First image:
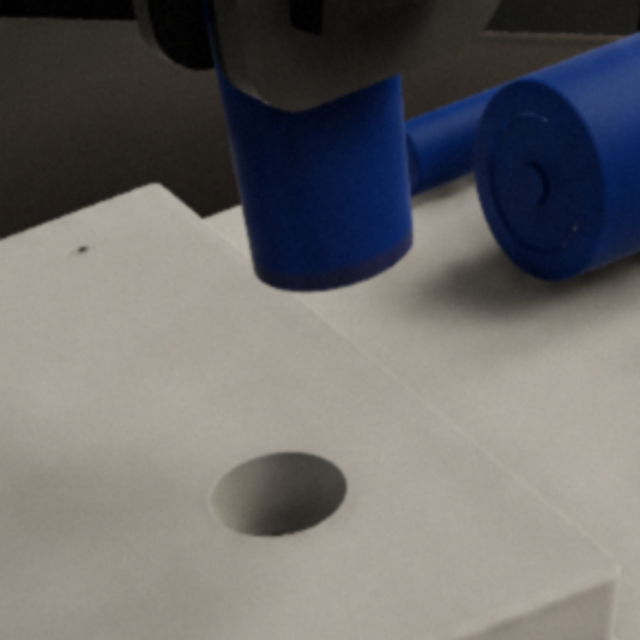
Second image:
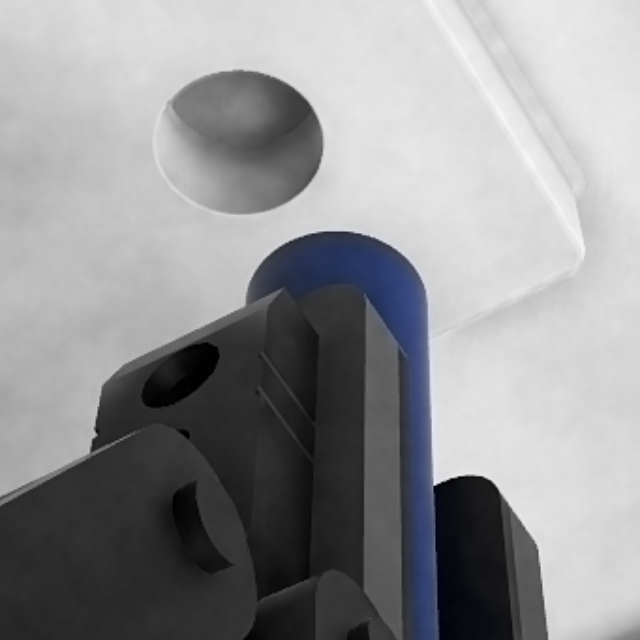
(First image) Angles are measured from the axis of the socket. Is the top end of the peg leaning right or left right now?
Left
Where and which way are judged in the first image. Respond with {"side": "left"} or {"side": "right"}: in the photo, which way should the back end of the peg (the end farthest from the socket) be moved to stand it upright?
{"side": "right"}
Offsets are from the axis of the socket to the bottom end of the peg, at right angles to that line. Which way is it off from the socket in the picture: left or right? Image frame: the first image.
Right
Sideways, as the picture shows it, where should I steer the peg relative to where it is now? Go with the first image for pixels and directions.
Further left
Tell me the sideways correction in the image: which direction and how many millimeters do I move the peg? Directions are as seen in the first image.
Left, 9.6 mm
